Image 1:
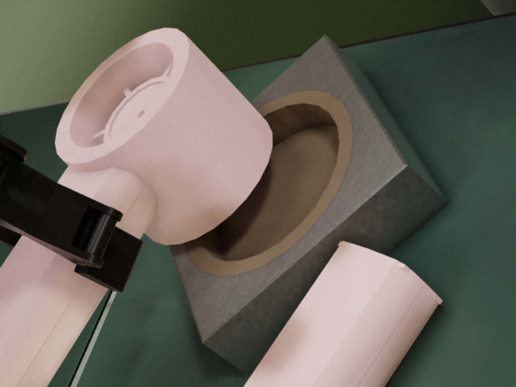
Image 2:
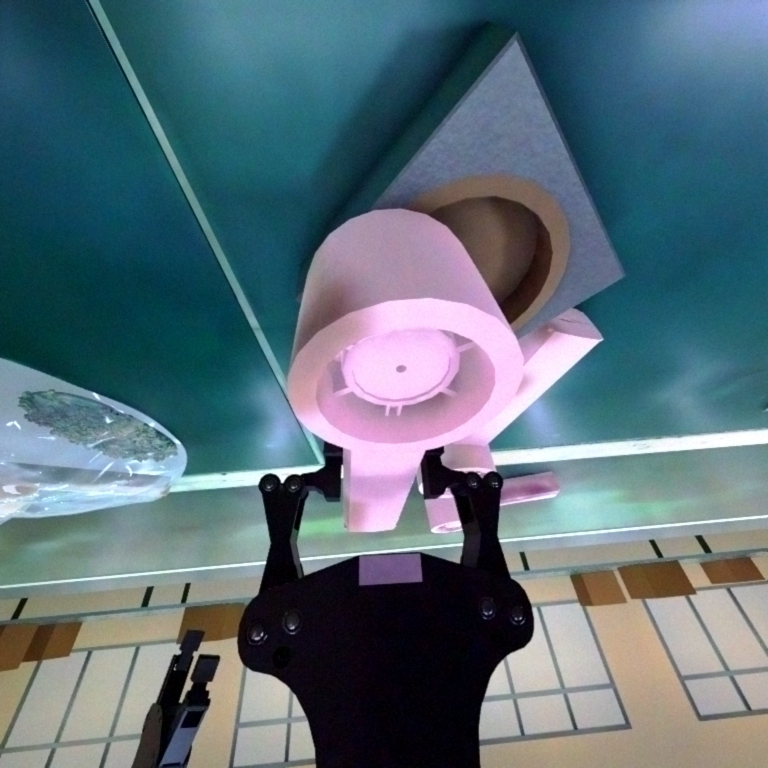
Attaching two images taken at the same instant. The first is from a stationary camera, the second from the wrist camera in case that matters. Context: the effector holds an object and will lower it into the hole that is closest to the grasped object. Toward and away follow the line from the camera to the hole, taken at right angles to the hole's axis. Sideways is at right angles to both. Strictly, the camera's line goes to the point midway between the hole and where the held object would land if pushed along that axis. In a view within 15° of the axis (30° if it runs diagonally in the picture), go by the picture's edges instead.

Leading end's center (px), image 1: (206, 178)
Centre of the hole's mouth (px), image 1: (264, 180)
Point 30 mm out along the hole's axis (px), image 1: (208, 133)
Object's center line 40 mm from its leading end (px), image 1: (135, 108)
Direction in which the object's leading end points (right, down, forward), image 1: [0.60, 0.60, 0.53]
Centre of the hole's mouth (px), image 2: (461, 289)
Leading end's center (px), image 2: (389, 297)
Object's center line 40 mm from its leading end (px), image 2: (402, 376)
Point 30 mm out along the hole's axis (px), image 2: (482, 346)
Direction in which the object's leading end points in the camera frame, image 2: [-0.08, -0.75, 0.66]
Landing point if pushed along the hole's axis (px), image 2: (388, 291)
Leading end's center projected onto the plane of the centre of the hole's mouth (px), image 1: (212, 183)

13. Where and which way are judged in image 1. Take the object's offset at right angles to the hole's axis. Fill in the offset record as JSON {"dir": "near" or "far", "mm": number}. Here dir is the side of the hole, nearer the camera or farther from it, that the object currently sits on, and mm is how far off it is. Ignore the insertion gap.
{"dir": "far", "mm": 24.8}

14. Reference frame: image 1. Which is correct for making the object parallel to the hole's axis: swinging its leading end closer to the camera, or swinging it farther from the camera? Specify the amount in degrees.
Farther, 2 deg

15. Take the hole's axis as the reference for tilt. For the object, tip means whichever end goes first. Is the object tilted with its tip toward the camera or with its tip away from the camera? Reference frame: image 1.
It's tilted 2° with its tip toward the camera.

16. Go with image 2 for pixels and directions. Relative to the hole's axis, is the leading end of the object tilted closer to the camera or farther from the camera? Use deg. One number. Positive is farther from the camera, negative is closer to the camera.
5
